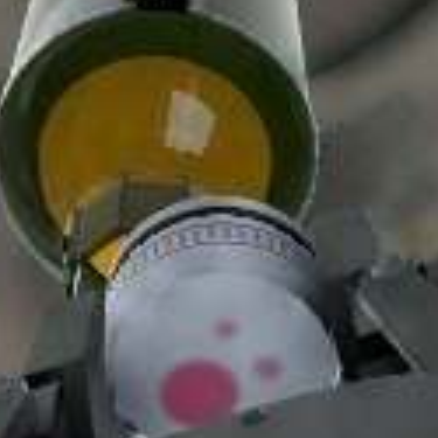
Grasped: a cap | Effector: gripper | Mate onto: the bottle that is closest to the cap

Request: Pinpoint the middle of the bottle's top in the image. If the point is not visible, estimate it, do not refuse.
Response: (147, 300)
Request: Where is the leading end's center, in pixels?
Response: (218, 297)
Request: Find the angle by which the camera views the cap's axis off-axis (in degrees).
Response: 29°
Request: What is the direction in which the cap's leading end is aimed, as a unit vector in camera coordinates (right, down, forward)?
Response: [-0.04, -0.49, 0.87]
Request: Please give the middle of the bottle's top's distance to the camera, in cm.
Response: 19.8 cm
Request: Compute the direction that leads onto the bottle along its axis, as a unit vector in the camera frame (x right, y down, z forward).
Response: [0.00, -0.57, 0.82]
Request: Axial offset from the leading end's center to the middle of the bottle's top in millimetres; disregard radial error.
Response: 4 mm
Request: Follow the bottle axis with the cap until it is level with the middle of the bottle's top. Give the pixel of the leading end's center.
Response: (218, 279)
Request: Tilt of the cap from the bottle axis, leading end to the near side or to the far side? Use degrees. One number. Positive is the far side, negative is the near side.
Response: 5
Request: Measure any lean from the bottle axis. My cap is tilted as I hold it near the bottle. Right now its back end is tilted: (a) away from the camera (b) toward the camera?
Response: b
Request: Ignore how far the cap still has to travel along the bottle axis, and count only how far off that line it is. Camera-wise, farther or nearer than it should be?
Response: Nearer
